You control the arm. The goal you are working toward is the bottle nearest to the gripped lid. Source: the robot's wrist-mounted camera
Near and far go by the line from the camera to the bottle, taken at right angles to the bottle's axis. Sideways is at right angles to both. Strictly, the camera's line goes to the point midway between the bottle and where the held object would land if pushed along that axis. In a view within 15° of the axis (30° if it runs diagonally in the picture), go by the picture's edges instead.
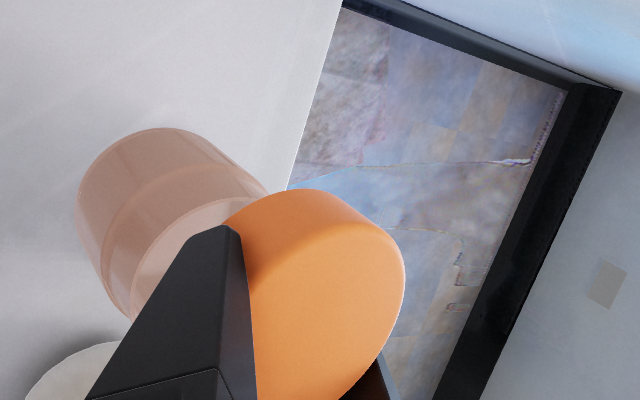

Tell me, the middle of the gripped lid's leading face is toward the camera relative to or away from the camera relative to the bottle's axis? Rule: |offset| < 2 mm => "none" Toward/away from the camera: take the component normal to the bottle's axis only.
none
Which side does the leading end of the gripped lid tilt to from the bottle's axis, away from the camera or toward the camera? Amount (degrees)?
Toward, 6.4°
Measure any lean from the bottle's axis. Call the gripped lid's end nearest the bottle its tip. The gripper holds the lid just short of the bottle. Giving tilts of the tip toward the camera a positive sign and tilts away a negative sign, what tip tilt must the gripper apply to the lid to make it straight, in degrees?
-6.4°
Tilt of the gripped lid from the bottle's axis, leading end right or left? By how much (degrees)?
Left, 2.4°
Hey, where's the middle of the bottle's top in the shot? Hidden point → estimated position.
[224, 283]
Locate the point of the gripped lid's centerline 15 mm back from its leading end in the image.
[309, 329]
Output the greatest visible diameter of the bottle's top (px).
192 px
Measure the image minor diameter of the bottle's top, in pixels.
145 px
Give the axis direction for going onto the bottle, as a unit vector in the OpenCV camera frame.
[-0.53, -0.39, 0.76]
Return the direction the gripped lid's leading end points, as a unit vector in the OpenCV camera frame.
[-0.60, -0.43, 0.67]
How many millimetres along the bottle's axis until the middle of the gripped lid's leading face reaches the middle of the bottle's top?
15 mm
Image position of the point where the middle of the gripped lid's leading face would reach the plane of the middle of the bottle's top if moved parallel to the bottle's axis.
[245, 264]
